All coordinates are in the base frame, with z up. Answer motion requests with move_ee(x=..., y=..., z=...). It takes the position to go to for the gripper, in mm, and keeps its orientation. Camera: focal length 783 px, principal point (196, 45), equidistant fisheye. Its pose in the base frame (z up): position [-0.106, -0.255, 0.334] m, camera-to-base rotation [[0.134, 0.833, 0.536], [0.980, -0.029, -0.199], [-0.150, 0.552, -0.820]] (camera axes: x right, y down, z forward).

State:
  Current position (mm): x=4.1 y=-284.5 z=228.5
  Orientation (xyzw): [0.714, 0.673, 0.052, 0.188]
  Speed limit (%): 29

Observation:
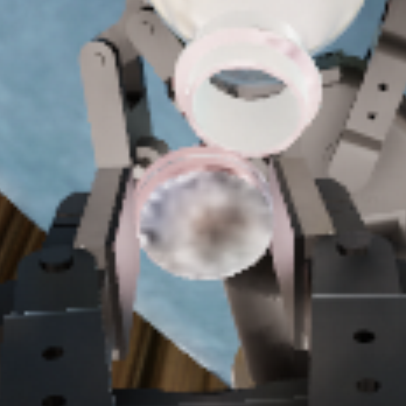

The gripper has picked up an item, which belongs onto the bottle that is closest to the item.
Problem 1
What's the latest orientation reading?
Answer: [0.714, 0.673, 0.052, 0.188]
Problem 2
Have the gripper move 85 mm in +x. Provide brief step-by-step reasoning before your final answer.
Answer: Now at x=4.1 y=-284.5 z=228.5
Move by x=85.0 y=0.0 z=0.0
x: 4.1 + 85.0 = 89.1
y: -284.5 + 0.0 = -284.5
z: 228.5 + 0.0 = 228.5
So: move_ee(x=89.1, y=-284.5, z=228.5)
